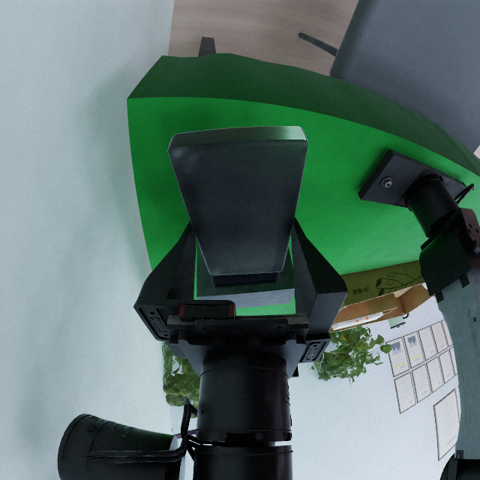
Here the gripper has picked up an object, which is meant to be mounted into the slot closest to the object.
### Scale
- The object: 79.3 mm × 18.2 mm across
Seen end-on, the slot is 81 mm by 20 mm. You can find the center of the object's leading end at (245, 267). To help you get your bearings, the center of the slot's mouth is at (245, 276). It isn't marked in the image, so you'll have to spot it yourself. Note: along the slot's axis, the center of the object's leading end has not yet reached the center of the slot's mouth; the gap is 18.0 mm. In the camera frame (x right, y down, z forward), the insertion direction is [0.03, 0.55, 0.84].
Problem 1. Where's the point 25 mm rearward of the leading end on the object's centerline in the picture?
(245, 256)

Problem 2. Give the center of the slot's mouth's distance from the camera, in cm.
27.6 cm

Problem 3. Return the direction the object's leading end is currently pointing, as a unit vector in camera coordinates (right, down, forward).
[0.05, 0.55, 0.84]

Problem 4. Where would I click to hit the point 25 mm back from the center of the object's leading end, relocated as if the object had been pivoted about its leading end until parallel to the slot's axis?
(245, 256)

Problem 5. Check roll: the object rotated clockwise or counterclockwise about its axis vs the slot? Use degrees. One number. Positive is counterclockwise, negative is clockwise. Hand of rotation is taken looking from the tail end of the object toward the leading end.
-2

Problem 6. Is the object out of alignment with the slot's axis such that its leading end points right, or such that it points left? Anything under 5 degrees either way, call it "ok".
ok

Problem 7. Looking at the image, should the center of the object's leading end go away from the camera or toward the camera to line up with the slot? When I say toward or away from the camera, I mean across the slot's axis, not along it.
toward

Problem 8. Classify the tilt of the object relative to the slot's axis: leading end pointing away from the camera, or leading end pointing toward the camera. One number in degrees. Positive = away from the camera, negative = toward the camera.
0

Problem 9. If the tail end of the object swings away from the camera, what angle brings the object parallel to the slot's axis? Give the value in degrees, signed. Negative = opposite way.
0
